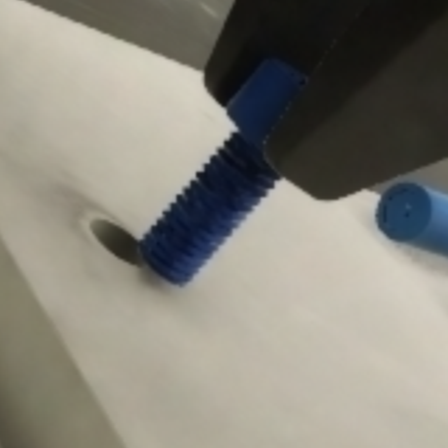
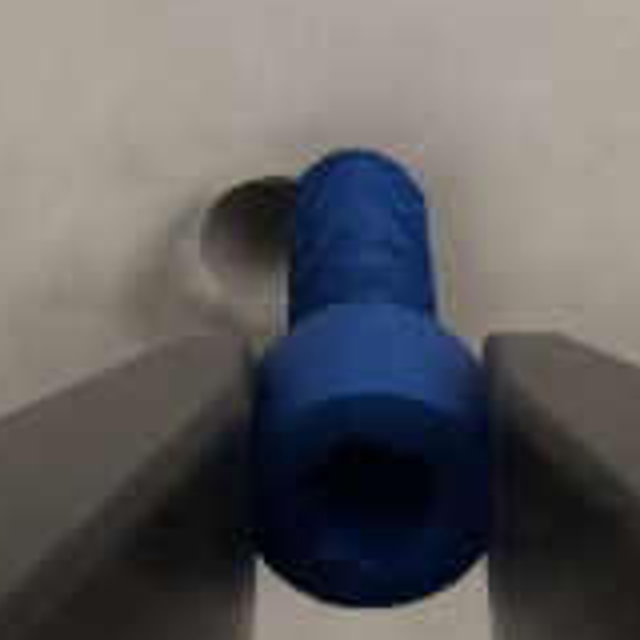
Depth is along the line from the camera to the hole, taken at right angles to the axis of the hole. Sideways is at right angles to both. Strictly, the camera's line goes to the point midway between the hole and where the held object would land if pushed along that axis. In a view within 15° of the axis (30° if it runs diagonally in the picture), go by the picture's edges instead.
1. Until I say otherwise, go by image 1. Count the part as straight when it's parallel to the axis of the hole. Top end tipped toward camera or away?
away
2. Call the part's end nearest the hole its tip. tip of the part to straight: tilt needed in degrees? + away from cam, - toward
+3.1°
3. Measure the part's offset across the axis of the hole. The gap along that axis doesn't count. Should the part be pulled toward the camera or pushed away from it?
pushed
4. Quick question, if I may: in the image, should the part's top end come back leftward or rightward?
It should come back 2.3° leftward.
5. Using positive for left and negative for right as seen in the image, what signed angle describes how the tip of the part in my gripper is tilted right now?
2.3°
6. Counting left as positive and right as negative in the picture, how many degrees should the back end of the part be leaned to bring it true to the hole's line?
2.3°
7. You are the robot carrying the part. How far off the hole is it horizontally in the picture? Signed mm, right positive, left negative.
+6 mm
